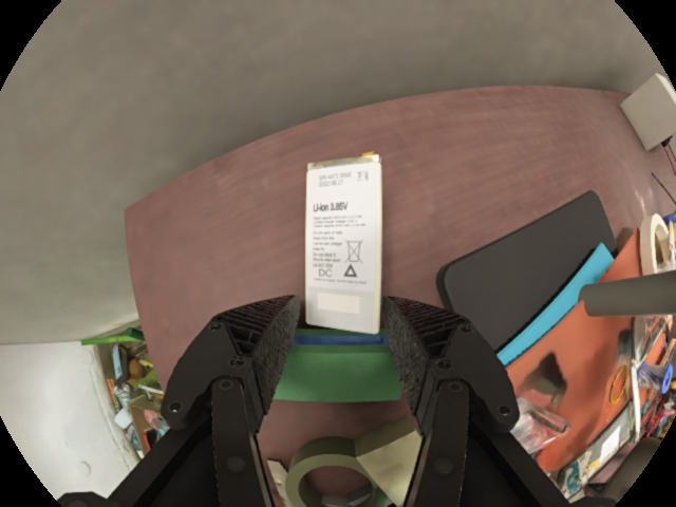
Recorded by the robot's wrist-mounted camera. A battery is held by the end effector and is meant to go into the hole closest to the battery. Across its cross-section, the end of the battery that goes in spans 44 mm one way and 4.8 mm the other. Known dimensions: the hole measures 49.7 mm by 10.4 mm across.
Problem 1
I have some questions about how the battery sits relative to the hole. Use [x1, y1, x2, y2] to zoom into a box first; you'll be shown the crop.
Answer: [150, 70, 510, 430]
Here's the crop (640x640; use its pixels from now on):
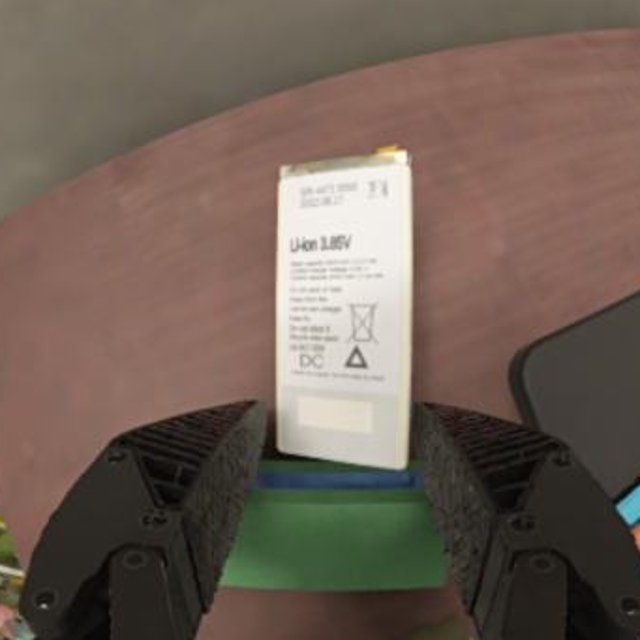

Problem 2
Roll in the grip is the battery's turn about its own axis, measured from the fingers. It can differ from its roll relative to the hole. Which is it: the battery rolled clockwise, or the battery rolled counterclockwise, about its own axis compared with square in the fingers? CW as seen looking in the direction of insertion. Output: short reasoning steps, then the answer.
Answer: Across its leading end, its midline runs from (279, 450) to (406, 470)
Square in the fingers, that would run from (269, 459) to (408, 460)
So it's rolled about 24° clockwise
Answer: Clockwise

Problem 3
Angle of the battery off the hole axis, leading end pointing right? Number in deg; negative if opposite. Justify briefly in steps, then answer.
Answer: Leading end at (339, 460)
50 mm back along its center line: (341, 299)
If it were straight, that would be at (338, 301)
The difference has a component of 3.1 px right
At about 3.43 px/mm, that's 3.1 / 3.43 = 0.9 mm
Its tail end leans asin(0.9 / 50) = 1° that way, so its leading end points left
Answer: -1

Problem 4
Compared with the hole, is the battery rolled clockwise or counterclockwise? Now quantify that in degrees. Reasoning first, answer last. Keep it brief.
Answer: Across its leading end, its midline runs from (279, 450) to (406, 470)
Matched to the hole, that would run from (269, 458) to (408, 460)
So it's rolled about 24° clockwise
Answer: Clockwise, 24°

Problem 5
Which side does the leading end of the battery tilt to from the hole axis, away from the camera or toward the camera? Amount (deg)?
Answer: Toward, 9°

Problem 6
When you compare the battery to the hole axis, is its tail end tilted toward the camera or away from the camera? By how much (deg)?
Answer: Away, 9°

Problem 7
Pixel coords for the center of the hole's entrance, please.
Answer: (337, 481)

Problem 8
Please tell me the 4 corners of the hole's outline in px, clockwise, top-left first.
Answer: (263, 472), (412, 471), (416, 487), (258, 487)

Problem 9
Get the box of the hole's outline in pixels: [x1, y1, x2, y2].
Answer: [258, 471, 416, 487]

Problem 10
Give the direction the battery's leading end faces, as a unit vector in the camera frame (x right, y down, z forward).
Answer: [-0.01, 1.00, 0.04]

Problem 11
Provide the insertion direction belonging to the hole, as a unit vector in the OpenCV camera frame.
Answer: [0.01, 0.98, 0.20]

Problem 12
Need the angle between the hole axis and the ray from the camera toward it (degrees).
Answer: 59°

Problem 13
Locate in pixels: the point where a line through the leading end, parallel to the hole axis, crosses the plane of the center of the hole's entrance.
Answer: (339, 481)

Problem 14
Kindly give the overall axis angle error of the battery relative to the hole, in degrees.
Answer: 9°
